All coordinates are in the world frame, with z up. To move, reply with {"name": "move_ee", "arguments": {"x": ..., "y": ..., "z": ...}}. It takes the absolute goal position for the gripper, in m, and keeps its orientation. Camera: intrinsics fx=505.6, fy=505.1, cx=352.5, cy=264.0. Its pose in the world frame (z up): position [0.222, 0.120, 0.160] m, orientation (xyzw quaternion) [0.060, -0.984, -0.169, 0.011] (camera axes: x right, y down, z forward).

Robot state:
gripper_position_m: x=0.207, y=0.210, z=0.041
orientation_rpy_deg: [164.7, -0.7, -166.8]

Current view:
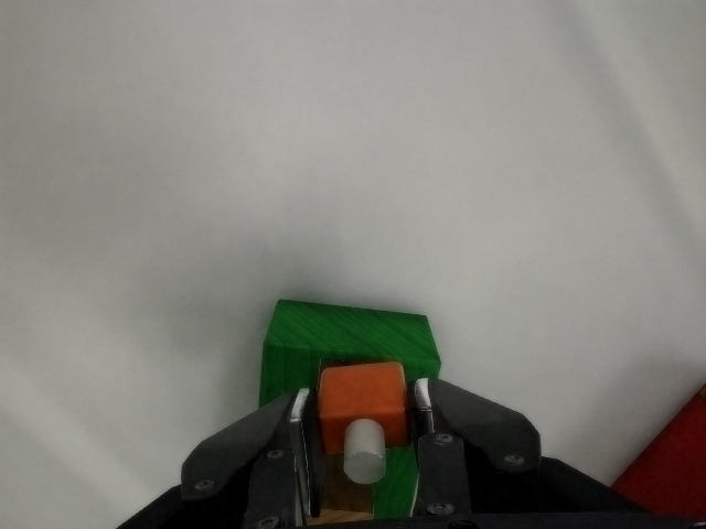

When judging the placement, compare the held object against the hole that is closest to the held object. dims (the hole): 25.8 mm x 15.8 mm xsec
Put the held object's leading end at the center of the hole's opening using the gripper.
{"name": "move_ee", "arguments": {"x": 0.208, "y": 0.217, "z": 0.032}}

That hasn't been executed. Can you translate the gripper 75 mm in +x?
{"name": "move_ee", "arguments": {"x": 0.282, "y": 0.210, "z": 0.041}}
